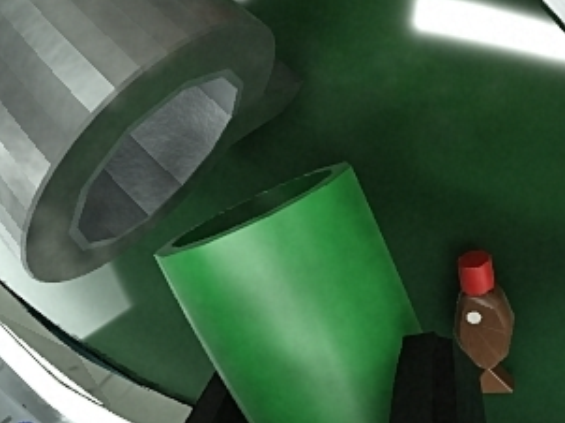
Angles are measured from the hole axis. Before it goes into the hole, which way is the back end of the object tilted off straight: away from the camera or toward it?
The back end is tilted 14° away from the camera.
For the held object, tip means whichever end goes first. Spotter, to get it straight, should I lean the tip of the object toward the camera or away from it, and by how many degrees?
Away from the camera, 14°
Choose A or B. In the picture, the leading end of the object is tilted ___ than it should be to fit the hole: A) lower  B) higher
B
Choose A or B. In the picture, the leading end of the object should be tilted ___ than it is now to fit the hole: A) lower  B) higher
A
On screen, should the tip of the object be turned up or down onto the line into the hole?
down
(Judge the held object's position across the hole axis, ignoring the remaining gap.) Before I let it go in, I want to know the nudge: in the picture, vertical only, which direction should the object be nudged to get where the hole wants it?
Down
